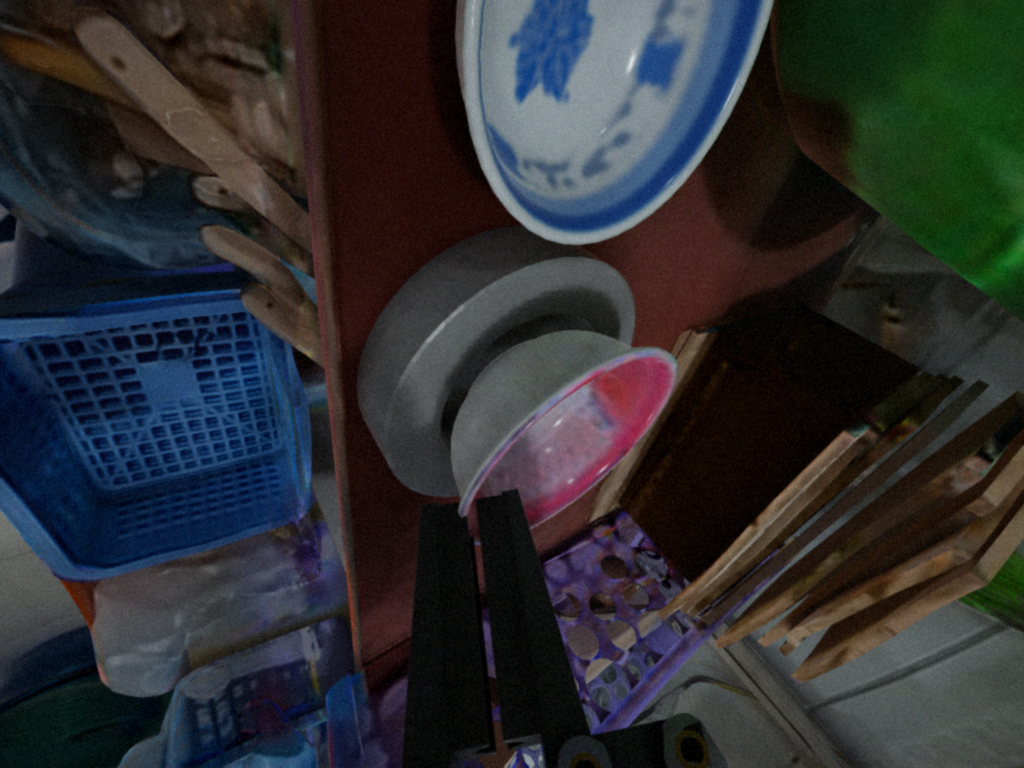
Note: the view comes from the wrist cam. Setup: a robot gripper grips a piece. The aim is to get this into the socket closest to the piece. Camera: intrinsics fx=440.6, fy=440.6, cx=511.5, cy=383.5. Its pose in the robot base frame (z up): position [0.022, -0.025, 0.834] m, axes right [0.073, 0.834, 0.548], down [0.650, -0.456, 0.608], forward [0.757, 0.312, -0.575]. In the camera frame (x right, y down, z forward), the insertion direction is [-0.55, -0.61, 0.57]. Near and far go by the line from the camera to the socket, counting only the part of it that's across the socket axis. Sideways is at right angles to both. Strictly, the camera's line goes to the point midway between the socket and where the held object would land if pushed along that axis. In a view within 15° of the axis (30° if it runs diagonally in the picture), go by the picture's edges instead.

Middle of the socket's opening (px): (525, 395)
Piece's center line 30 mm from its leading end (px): (566, 444)
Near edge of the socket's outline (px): (484, 349)
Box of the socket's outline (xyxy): [440, 313, 598, 463]
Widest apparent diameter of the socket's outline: 191 px
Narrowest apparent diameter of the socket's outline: 104 px
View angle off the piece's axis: 60°
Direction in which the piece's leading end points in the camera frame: [-0.57, -0.65, 0.50]
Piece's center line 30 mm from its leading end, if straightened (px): (565, 441)
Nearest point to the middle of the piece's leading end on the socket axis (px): (529, 399)
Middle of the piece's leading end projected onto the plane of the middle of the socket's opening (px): (509, 379)
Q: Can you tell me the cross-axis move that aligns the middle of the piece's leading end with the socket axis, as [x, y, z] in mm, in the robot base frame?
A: [13.4, 6.2, 0.0]
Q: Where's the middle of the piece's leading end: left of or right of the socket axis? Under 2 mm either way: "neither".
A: neither
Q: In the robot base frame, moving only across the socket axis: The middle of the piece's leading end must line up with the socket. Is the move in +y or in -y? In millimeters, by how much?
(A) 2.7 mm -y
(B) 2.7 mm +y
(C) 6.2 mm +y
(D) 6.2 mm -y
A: C
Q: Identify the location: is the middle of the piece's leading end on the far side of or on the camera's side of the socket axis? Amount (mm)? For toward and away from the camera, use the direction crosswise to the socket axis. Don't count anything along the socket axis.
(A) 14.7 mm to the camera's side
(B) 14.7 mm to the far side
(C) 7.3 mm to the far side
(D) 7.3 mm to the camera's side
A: A
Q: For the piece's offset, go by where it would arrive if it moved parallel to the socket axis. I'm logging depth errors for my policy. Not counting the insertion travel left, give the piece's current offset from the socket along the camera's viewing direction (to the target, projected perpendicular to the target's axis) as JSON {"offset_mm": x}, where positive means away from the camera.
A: {"offset_mm": -14.7}
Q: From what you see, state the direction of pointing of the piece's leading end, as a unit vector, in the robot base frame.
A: [-0.09, -0.02, -1.00]
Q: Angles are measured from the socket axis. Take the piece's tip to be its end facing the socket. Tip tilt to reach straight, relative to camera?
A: 5° away from the camera.
